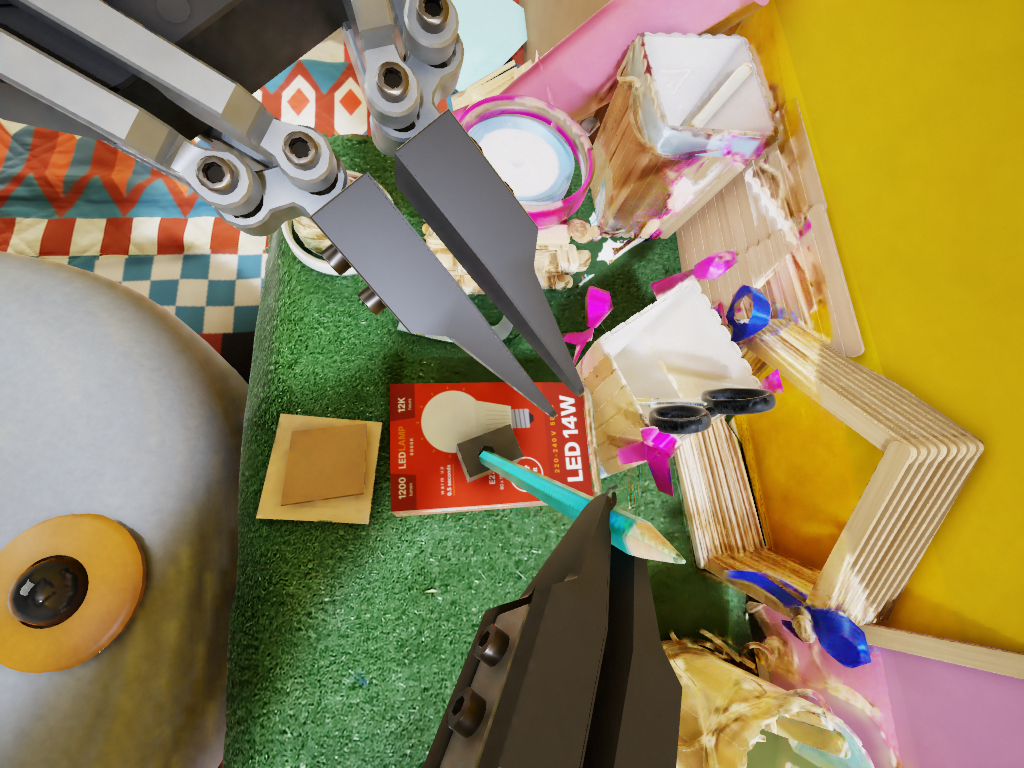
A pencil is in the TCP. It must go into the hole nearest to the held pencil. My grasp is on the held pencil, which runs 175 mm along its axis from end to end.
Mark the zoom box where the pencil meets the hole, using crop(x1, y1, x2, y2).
crop(430, 400, 530, 500)
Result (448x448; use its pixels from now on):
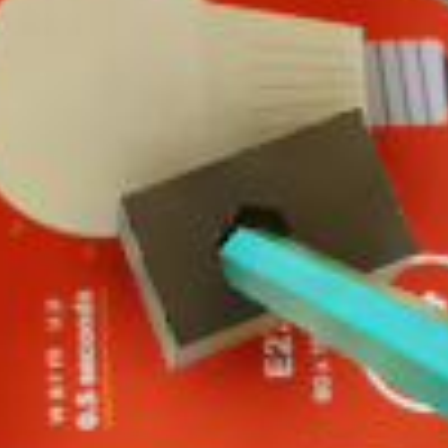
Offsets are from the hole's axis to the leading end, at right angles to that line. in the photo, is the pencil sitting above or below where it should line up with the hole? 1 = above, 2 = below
2
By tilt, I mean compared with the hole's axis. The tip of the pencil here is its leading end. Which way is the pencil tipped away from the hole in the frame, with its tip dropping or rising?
rising
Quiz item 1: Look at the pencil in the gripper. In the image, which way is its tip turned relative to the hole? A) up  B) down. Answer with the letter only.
A
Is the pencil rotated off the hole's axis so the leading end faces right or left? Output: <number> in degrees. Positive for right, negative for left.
-7
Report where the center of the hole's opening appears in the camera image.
(254, 241)
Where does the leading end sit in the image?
(250, 257)
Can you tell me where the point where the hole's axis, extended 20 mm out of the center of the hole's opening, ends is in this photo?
(267, 215)
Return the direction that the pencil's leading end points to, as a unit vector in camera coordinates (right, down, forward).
[-0.24, 0.05, 0.97]
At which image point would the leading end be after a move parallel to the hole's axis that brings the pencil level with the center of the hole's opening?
(248, 260)
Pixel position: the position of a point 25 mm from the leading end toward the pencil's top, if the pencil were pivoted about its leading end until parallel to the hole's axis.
(266, 225)
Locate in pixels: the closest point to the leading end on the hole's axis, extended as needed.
(256, 238)
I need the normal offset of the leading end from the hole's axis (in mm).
2.3
